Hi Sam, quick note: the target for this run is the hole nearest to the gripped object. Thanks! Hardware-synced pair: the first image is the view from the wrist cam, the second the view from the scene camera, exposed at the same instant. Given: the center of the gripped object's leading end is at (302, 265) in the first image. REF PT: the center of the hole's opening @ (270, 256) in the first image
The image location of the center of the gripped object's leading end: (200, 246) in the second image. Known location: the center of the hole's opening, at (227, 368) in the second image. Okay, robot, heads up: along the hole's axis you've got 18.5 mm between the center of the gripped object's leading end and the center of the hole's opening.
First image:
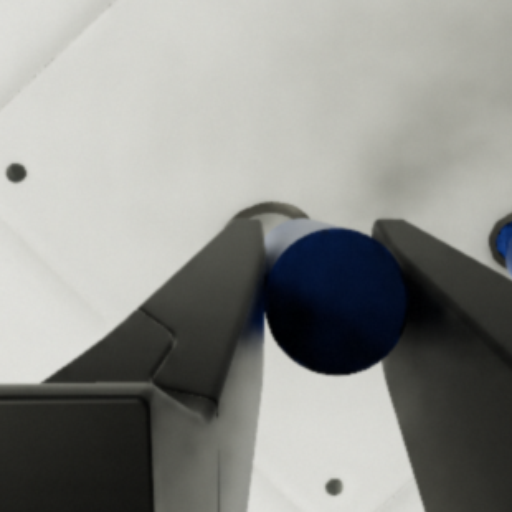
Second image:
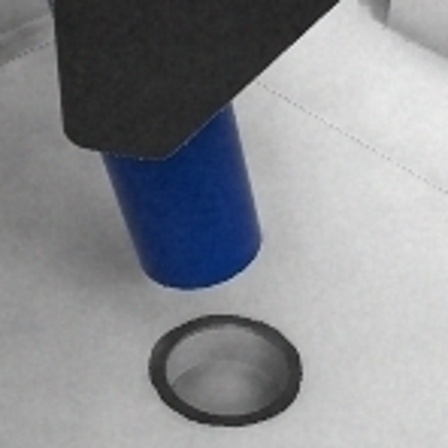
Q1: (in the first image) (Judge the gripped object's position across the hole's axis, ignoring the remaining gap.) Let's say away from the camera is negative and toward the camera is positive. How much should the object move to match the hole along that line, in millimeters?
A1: -2.6 mm
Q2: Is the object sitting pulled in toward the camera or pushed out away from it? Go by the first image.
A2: Pulled in toward the camera, 2.6 mm.
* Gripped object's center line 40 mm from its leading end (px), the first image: (328, 292)
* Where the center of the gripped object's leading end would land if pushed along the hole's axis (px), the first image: (292, 236)
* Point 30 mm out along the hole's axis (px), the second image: (236, 198)
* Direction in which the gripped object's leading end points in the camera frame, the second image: [0.10, 0.61, 0.79]
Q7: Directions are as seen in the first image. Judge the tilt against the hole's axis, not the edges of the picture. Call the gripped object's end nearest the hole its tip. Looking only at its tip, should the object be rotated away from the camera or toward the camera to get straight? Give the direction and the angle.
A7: Toward the camera, 12.7°
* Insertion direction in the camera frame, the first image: [-0.05, -0.14, 0.99]
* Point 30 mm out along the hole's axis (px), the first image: (280, 311)
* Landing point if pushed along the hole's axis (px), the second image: (198, 345)
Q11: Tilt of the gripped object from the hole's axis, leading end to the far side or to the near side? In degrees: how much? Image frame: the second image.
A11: Far side, 2.2 deg
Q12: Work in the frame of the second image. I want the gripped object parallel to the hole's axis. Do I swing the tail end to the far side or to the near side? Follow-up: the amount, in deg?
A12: Far side, 2.2 deg
